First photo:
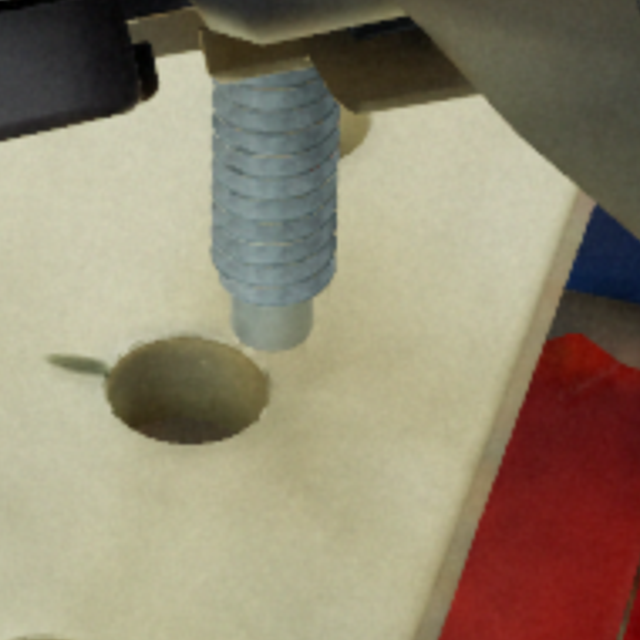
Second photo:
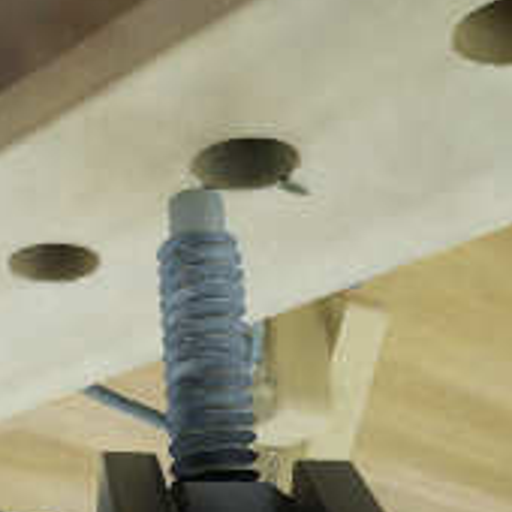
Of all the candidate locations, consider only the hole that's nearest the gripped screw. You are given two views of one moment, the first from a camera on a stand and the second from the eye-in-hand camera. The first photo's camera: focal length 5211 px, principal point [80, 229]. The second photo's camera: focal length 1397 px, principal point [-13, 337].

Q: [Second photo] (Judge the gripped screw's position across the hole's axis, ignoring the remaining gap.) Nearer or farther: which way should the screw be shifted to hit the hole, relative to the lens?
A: Farther

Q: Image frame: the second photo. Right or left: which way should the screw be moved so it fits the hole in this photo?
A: right

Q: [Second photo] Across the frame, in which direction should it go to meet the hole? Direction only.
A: right
